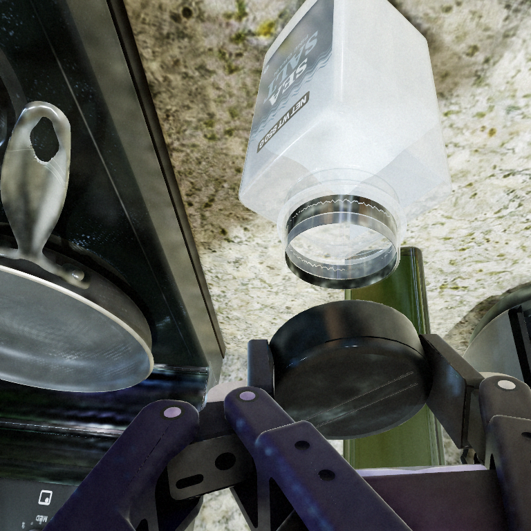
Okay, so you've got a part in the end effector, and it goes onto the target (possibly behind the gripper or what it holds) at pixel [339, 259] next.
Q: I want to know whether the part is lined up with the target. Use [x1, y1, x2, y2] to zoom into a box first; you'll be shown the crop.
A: [210, 140, 510, 440]
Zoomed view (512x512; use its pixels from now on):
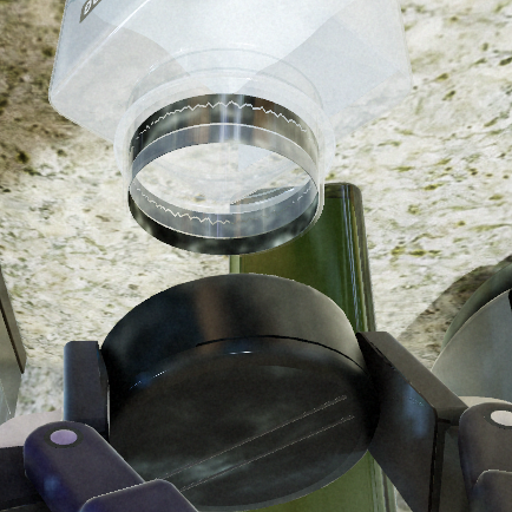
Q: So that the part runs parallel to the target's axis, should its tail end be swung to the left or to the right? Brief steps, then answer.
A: Leading end at [223, 363]
10 mm back along its center line: [231, 402]
If it were straight, that would be at [223, 408]
The difference has a component of 8.4 px to the right
At about 4.97 px/mm, that's 8.4 / 4.97 = 1.7 mm
Its tail end leans asin(1.7 / 10) = 10° that way, so its leading end points to the left
Answer: left
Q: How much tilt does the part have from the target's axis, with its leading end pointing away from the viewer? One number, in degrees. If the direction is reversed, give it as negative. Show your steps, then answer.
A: Leading end at [223, 363]
10 mm back along its center line: [231, 402]
If it were straight, that would be at [223, 408]
The difference has a component of 4.5 px toward the viewer
At about 1.9 px/mm, that's 4.5 / 1.9 = 2.4 mm
Its tail end leans asin(2.4 / 10) = 14° that way, so its leading end points away from the viewer
Answer: 14
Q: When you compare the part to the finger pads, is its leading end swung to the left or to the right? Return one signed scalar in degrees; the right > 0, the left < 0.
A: 0
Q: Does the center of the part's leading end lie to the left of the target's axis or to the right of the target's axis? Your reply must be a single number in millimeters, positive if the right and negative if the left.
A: 1.1
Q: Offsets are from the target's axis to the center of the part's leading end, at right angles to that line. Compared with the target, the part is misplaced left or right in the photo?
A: Right
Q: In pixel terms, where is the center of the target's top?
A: [221, 204]
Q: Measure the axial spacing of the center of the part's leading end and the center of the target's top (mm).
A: 42.3 mm
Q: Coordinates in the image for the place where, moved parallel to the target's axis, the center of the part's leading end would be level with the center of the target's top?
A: [225, 203]
